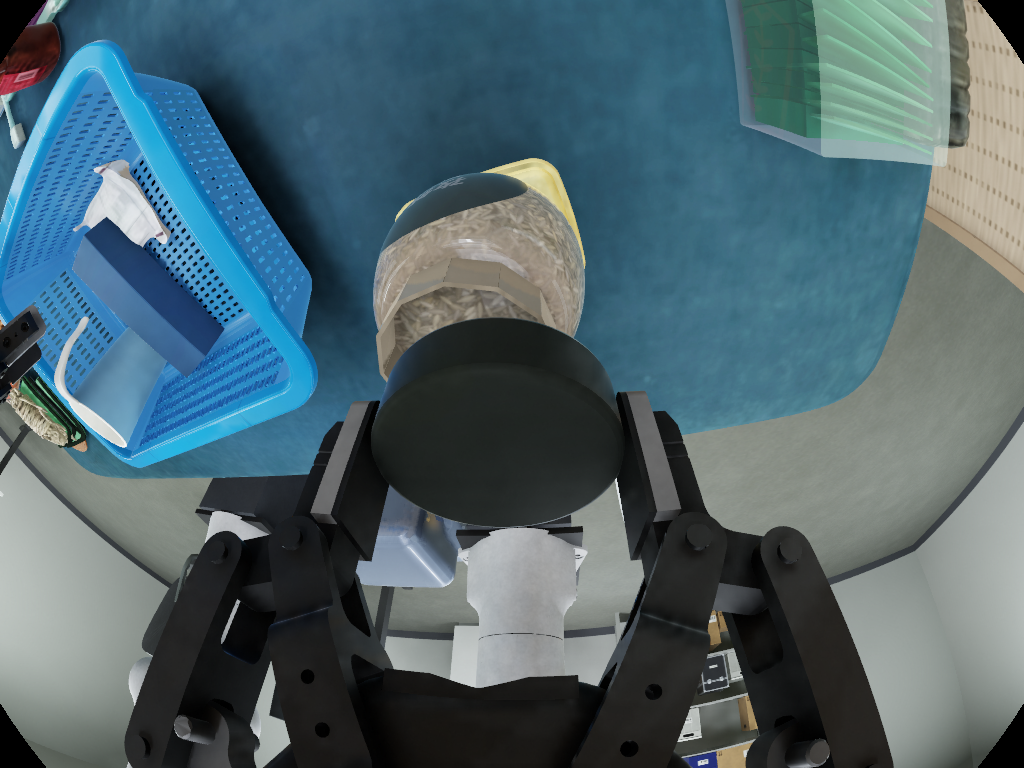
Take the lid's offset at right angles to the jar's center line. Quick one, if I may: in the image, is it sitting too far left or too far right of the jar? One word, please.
right
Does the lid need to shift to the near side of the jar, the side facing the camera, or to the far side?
near
